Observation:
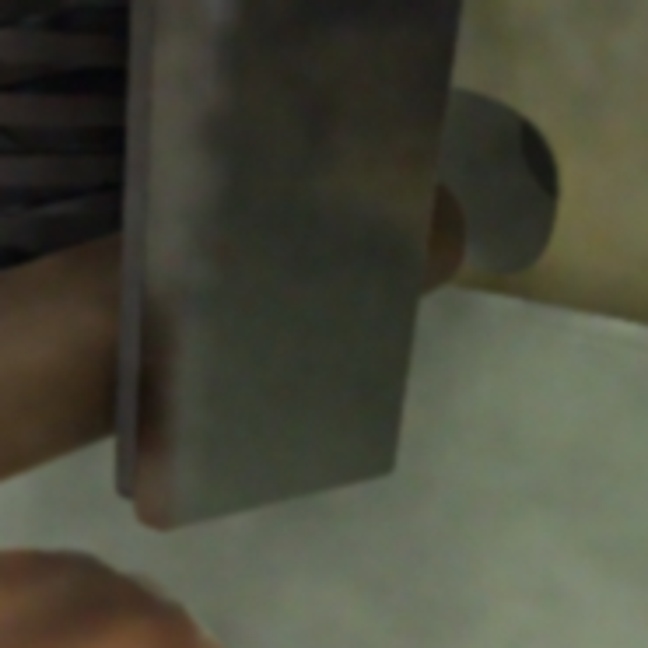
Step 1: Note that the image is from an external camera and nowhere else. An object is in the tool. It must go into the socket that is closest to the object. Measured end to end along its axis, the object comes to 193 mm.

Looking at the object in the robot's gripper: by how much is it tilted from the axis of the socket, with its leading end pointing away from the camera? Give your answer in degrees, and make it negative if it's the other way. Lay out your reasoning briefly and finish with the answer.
If it were straight, the object would be seen about 41° from end-on
It's seen about 42° from end-on
Its rear end leans 42 - 41 = 1° further from the camera, so its leading end points nearer to the camera
So: -1
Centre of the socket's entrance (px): (471, 181)
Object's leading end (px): (425, 217)
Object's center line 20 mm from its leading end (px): (258, 277)
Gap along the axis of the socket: 8.4 mm
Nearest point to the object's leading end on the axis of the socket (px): (411, 201)
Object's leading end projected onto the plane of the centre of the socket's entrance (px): (484, 196)
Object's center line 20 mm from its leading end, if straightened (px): (259, 275)
